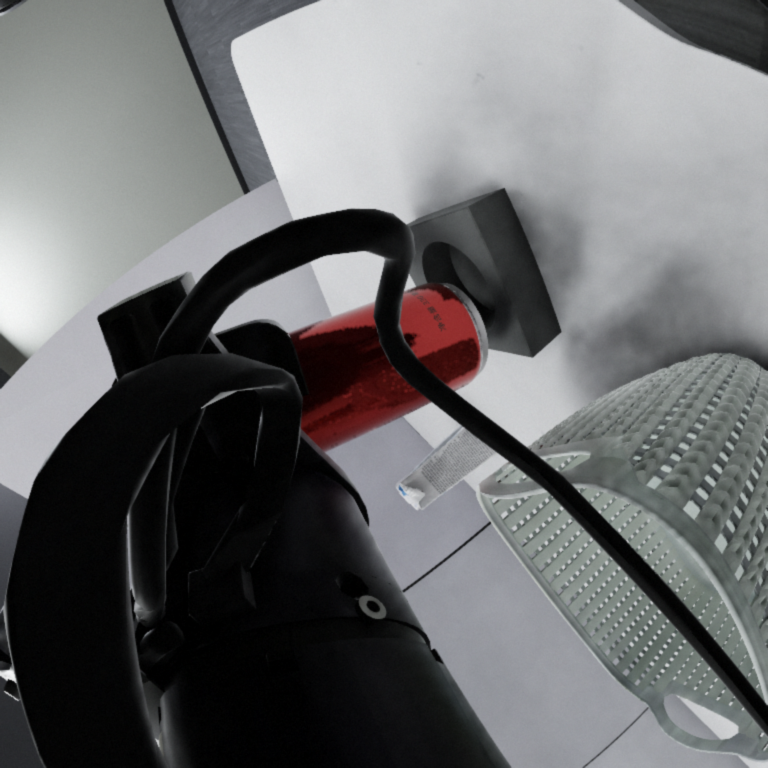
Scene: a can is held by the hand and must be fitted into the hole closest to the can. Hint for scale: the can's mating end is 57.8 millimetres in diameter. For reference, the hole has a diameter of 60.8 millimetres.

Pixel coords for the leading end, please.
(457, 329)
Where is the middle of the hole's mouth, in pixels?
(456, 288)
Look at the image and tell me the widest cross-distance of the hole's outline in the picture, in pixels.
104
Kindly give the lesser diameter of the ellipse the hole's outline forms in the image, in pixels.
51
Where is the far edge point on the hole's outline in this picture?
(438, 302)
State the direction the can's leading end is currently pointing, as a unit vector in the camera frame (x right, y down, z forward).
[0.87, -0.38, 0.31]
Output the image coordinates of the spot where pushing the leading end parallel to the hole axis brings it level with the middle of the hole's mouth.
(483, 310)
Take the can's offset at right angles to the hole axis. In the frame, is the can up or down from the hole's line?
It's down from the line in the frame.
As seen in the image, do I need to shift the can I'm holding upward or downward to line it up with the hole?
upward
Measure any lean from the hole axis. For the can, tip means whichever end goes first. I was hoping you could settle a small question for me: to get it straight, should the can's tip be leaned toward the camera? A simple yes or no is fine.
Yes
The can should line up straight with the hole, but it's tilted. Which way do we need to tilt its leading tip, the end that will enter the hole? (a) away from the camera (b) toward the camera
b
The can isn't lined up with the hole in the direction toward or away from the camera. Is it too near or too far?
Too near
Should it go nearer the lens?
No
